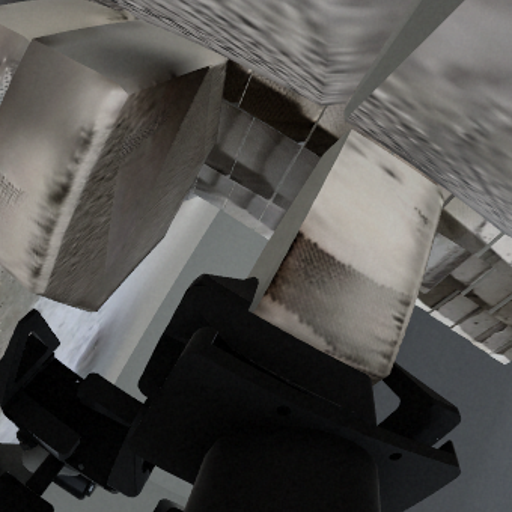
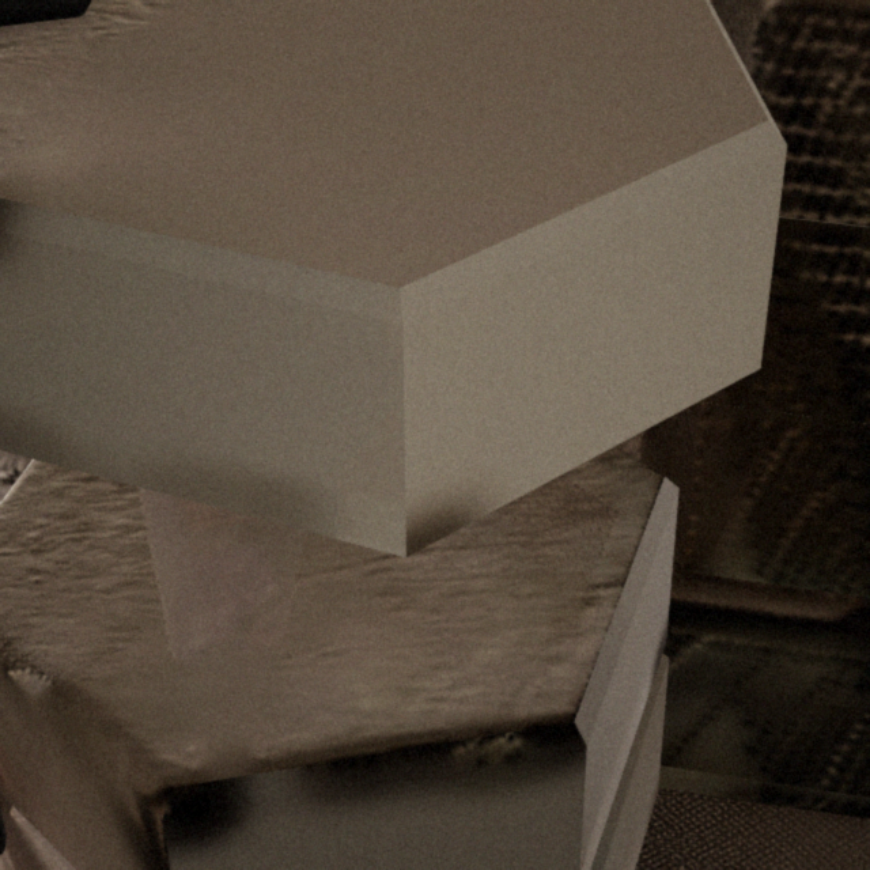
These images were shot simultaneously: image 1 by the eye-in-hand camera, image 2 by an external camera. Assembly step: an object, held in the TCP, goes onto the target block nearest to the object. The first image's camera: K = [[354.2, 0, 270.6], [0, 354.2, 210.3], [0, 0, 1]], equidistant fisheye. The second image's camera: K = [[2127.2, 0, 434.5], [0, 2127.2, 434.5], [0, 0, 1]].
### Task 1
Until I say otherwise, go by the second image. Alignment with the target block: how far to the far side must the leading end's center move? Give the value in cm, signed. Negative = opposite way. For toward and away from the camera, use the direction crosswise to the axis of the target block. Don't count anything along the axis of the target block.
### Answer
0.71
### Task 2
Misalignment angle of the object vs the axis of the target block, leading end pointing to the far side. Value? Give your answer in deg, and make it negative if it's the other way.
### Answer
1
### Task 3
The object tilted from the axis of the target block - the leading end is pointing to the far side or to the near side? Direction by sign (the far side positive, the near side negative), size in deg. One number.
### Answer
1
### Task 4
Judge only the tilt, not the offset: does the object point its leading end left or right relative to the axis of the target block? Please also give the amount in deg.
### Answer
0°
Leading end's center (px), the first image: (263, 259)
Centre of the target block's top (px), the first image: (151, 193)
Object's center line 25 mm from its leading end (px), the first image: (293, 276)
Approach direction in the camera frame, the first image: [-0.86, -0.51, 0.01]
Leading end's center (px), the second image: (347, 280)
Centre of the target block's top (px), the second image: (313, 526)
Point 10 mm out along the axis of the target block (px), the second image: (311, 501)
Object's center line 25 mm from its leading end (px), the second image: (344, 201)
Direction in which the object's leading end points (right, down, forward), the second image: [0.00, 0.78, 0.63]
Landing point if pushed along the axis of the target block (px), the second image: (357, 540)
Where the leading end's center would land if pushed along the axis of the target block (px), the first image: (158, 195)
